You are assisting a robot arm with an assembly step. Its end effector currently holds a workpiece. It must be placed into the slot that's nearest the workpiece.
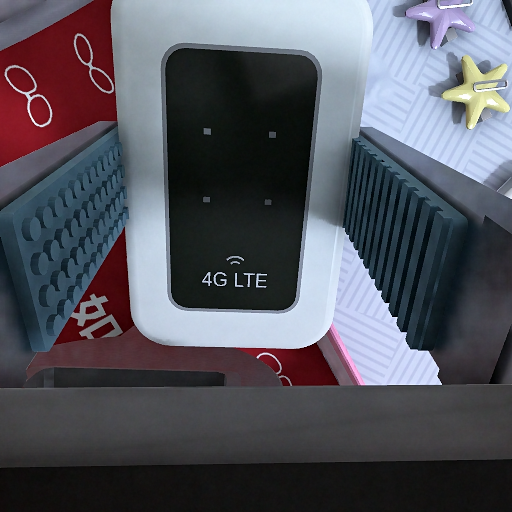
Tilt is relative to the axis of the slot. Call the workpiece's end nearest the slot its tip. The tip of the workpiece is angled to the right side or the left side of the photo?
It is angled to the right side.
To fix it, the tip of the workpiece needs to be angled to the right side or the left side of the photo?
It needs to be angled to the left side.
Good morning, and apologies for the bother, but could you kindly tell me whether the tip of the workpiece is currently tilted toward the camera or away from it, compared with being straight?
Away
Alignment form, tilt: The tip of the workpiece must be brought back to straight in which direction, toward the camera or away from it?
The tip must be brought back 16.1° toward the camera.
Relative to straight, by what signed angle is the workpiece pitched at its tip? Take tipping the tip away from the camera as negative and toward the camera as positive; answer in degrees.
-16.1°
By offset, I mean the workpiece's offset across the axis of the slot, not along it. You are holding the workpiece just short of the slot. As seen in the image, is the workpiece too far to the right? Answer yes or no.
Yes
